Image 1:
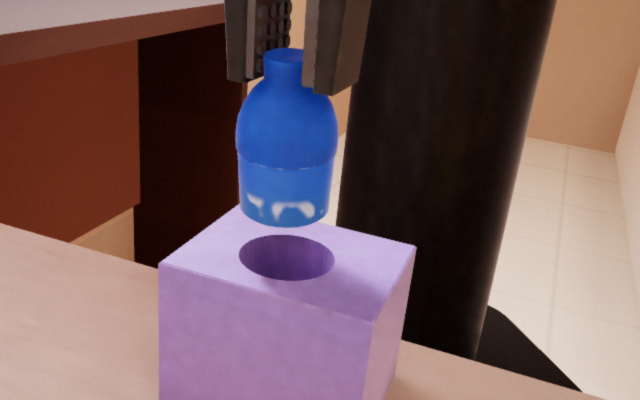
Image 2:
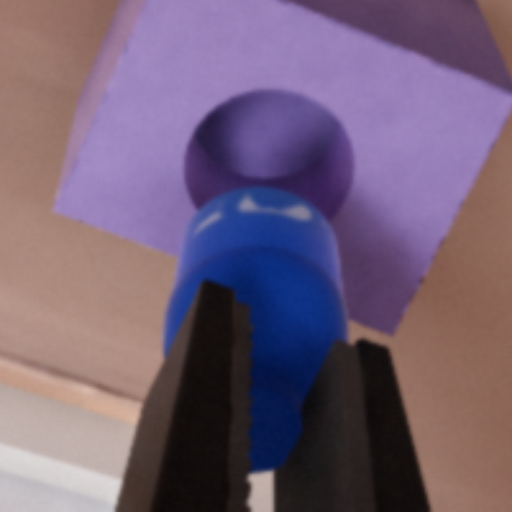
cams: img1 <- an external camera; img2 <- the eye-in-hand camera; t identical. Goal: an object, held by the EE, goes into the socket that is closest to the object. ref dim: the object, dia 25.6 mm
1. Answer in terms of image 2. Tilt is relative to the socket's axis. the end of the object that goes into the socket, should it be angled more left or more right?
left

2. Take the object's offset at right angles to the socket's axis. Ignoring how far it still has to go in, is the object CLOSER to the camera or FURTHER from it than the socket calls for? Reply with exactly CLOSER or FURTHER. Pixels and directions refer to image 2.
FURTHER

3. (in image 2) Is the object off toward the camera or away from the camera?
away from the camera

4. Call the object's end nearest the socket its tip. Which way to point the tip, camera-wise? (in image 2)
Away from the camera.

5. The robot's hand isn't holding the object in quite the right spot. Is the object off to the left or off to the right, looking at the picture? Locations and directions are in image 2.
It's off to the left.

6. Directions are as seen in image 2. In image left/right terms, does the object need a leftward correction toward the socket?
No

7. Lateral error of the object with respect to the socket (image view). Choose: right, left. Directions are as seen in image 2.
Left
